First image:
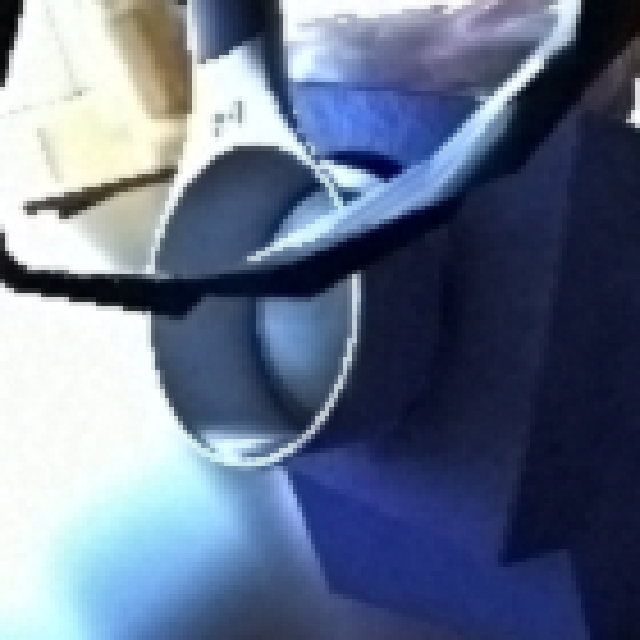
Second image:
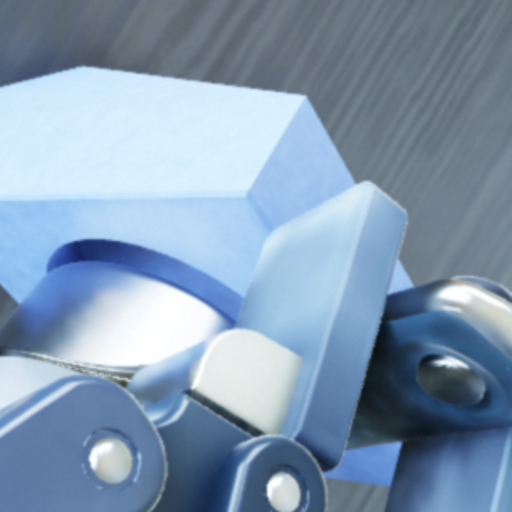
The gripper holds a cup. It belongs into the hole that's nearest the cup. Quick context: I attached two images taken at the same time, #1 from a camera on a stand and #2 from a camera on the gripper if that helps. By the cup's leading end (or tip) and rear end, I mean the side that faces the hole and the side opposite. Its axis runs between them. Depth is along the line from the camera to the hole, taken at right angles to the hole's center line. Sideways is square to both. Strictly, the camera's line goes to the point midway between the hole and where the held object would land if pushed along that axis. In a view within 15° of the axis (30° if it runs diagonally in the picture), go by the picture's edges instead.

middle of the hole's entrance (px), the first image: [344, 293]
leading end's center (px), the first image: [339, 308]
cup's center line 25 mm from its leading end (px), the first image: [238, 302]
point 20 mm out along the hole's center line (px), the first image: [267, 291]
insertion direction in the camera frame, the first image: [0.74, 0.02, 0.67]
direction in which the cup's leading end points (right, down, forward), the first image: [0.75, 0.06, 0.66]
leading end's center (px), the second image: [166, 351]
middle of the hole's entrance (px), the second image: [178, 339]
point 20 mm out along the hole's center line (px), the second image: [127, 424]
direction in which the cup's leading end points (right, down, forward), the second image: [0.36, -0.77, 0.52]
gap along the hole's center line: 2.2 mm
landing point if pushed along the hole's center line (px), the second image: [172, 342]
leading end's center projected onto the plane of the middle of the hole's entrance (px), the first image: [347, 308]

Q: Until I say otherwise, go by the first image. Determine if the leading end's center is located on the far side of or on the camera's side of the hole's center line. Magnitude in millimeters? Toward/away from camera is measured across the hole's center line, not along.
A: camera's side, 0.9 mm

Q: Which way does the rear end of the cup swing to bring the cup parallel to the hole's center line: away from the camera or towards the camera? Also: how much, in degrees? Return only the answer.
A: towards, 1°
